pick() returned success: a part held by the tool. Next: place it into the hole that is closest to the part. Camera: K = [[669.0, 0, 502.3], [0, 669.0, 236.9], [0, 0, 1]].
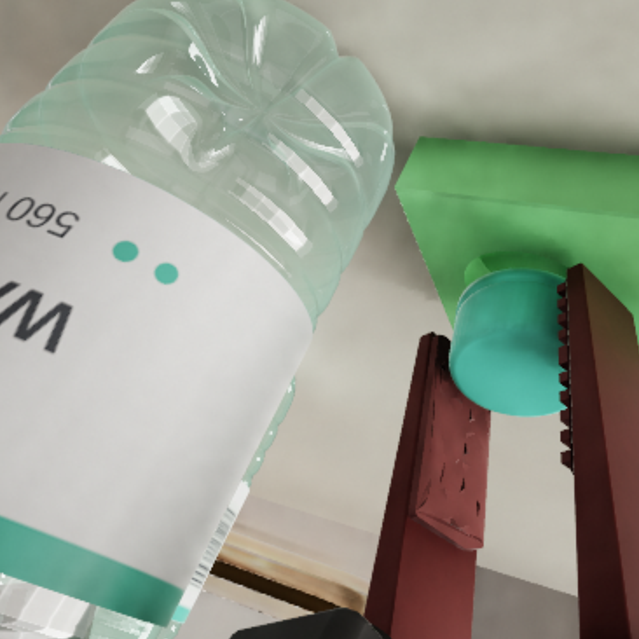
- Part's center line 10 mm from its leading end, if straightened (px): (514, 355)
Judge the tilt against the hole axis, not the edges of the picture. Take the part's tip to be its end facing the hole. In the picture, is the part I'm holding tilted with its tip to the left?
Yes
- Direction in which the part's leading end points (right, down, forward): [0.10, -0.64, 0.76]
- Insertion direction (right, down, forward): [0.27, -0.78, 0.57]
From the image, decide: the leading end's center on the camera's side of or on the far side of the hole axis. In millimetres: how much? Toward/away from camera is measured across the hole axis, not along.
0.3 mm to the far side
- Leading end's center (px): (525, 319)
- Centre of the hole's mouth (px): (531, 294)
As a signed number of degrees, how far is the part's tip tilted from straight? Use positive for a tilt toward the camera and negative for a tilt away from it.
-15°
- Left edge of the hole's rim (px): (464, 274)
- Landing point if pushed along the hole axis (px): (532, 295)
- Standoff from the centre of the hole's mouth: 6.8 mm
